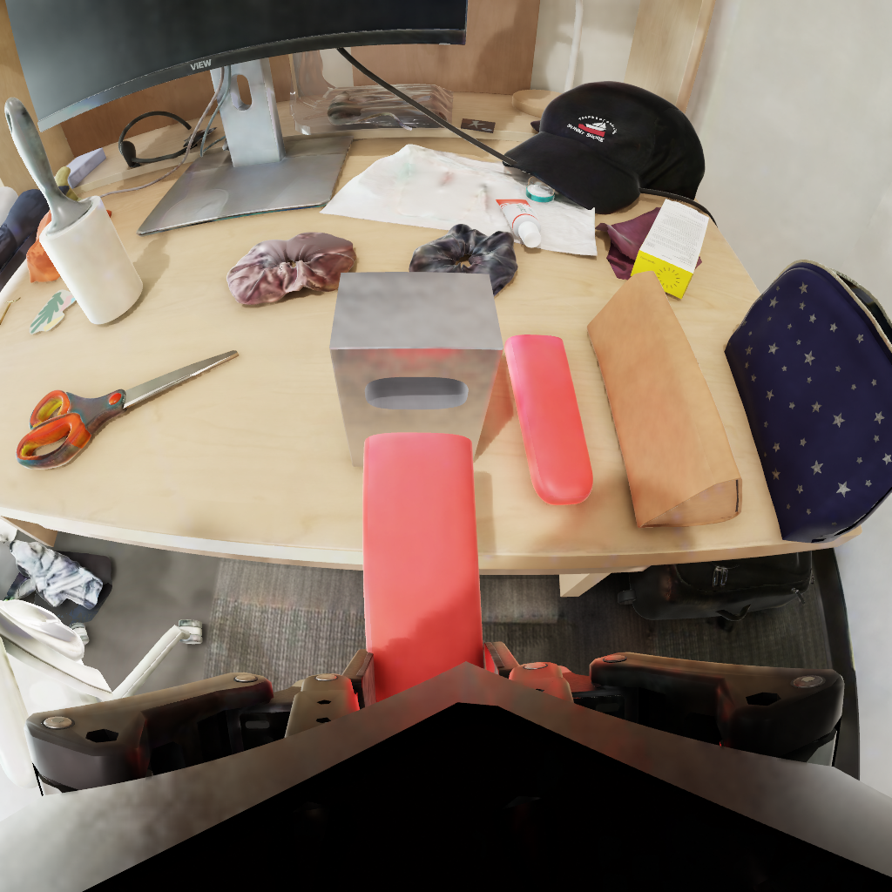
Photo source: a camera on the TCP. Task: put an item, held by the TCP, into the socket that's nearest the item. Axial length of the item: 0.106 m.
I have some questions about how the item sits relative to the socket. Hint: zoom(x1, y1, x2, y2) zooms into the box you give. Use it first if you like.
zoom(140, 330, 640, 830)
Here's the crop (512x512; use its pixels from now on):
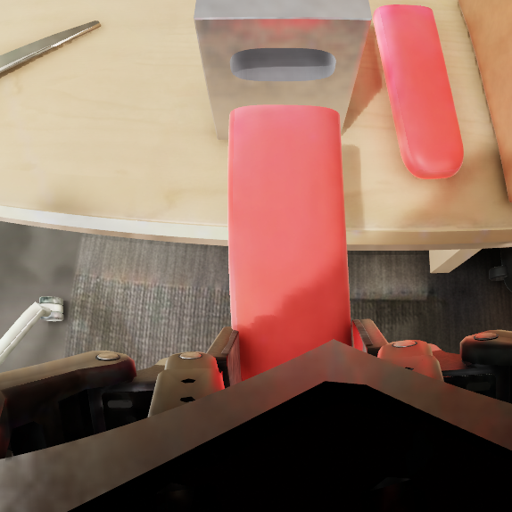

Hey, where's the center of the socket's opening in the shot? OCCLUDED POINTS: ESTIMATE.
(283,65)

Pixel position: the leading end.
(284,119)

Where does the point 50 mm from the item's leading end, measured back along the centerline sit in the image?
(288,245)

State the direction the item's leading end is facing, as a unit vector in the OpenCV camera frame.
[-0.05, -0.84, 0.54]

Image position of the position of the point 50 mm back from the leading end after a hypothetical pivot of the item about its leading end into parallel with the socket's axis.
(289,246)

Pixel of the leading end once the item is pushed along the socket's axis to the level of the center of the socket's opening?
(282,51)

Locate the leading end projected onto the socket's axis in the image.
(285,131)

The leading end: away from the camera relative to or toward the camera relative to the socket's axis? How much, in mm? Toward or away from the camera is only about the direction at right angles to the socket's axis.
toward, 10 mm

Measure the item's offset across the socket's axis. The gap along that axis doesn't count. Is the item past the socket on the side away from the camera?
No

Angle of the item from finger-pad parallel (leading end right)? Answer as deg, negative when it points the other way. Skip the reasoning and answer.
1

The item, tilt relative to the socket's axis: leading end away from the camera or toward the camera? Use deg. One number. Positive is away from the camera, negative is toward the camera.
2
